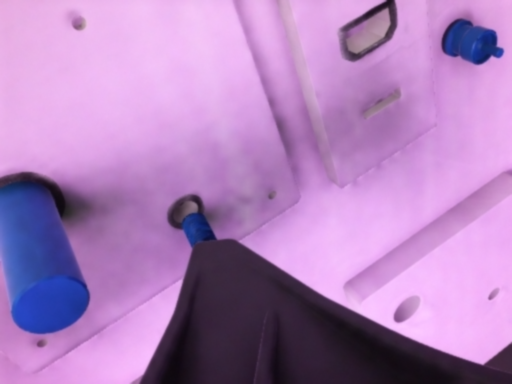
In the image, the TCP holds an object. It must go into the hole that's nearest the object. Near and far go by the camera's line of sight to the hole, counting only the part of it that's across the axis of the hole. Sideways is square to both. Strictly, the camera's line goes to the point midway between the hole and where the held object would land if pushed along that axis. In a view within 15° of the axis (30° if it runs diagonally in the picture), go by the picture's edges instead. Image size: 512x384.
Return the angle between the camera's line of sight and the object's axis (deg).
40 degrees
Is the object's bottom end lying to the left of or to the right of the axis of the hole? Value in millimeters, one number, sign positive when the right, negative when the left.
0
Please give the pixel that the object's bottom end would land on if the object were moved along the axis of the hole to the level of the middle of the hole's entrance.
x=189, y=216
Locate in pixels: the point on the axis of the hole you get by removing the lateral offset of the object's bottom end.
x=190, y=218
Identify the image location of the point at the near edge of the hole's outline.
x=179, y=204
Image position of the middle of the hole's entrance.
x=186, y=212
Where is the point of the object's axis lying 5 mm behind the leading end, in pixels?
x=198, y=231
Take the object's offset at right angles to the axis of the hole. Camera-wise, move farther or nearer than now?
Nearer
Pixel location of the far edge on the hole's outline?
x=192, y=221
